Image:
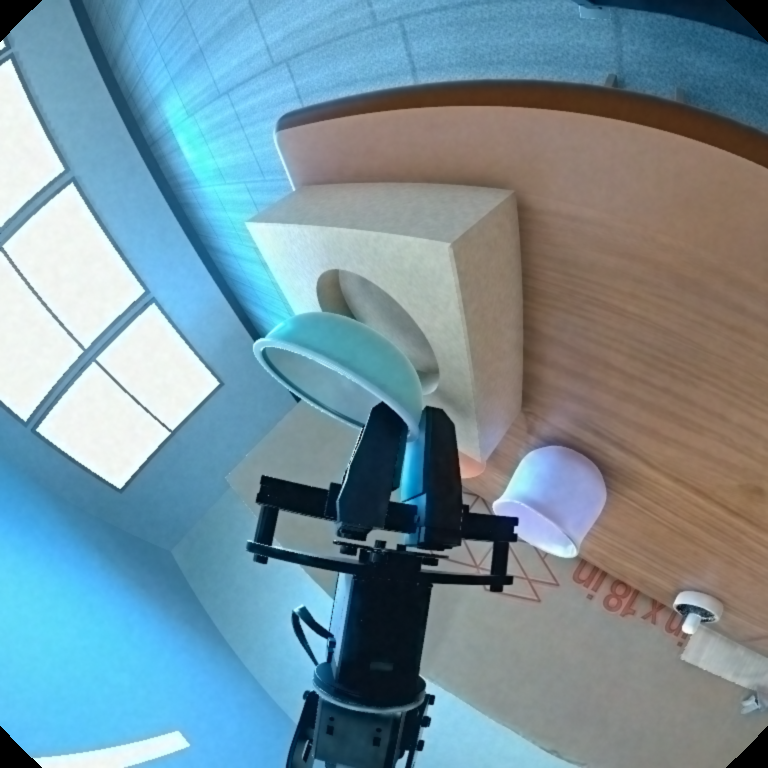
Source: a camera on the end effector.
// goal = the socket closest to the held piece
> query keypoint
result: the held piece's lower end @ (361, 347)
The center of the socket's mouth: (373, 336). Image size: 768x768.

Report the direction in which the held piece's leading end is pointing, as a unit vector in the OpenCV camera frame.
[0.44, -0.84, 0.33]

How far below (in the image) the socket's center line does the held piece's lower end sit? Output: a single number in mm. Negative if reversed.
0

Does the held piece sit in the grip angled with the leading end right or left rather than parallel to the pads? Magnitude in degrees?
Right, 17°

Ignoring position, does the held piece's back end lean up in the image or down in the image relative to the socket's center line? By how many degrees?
Down, 15°

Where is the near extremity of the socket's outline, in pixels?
(403, 308)

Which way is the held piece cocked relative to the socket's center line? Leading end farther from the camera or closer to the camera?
Farther

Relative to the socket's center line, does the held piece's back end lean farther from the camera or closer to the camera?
Closer

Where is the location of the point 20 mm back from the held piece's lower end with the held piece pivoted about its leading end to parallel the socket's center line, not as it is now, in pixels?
(326, 381)

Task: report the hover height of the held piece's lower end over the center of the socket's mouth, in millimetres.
9 mm

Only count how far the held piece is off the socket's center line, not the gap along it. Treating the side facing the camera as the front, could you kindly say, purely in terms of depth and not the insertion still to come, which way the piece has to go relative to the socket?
Toward the back

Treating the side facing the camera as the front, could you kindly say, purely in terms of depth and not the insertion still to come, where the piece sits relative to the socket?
In front of it

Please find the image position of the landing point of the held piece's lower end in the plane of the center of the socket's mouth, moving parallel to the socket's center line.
(375, 334)

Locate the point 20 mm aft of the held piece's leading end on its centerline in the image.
(337, 389)
